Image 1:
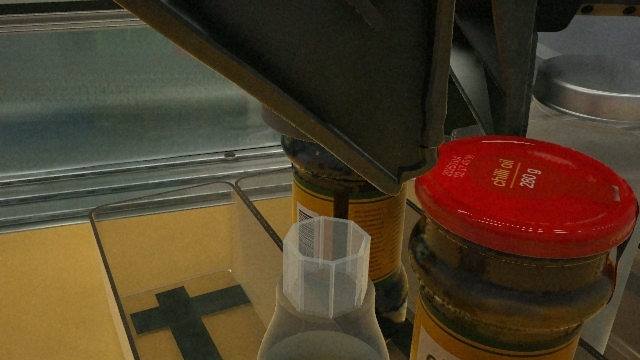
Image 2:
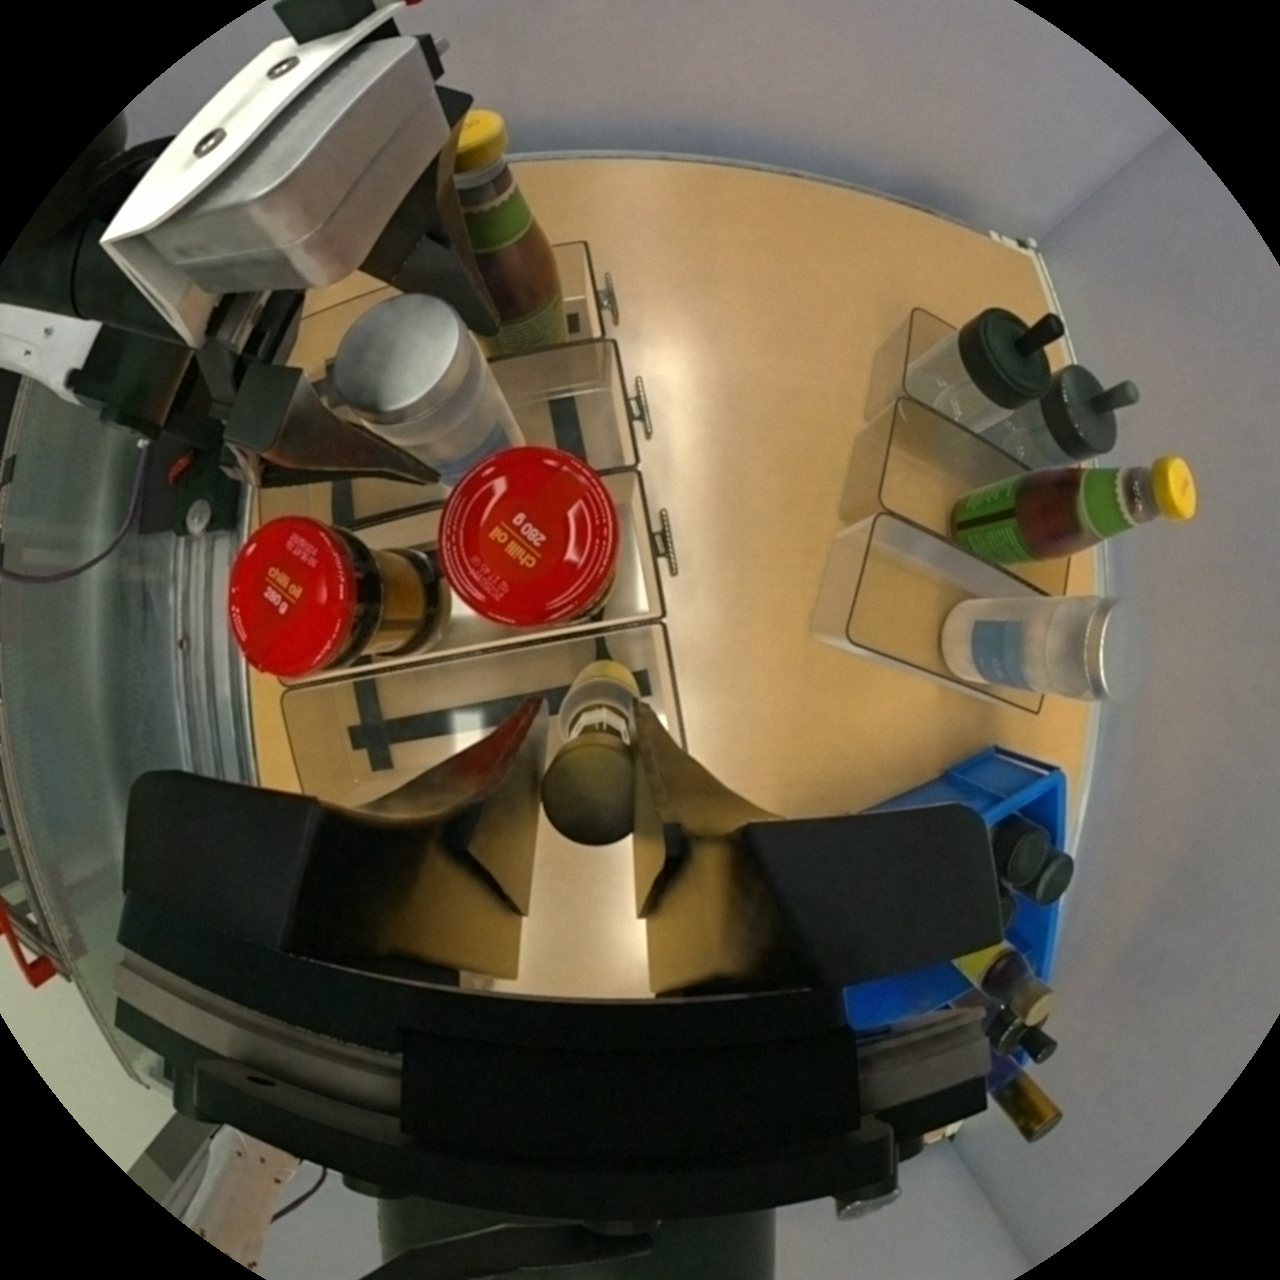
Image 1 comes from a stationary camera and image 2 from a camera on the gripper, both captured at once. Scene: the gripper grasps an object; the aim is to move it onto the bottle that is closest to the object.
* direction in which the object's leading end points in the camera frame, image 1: [-0.09, 0.89, 0.45]
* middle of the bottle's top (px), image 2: (599, 746)
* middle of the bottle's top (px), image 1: (327, 238)
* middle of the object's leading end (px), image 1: (323, 119)
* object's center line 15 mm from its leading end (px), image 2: (595, 793)
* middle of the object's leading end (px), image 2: (596, 779)
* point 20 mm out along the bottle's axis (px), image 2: (597, 762)

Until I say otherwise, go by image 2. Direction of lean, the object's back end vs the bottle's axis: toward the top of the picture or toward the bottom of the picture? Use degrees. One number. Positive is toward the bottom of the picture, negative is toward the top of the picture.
-4

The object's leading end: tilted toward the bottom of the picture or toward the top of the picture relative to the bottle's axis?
down
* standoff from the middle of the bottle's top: 31 mm
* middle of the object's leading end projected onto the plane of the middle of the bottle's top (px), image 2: (599, 751)
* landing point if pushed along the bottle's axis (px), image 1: (320, 239)

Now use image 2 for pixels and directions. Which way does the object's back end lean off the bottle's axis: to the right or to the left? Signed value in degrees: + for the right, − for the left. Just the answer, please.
0
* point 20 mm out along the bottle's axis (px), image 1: (329, 164)

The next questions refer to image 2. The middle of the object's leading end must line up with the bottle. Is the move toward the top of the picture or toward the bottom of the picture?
up
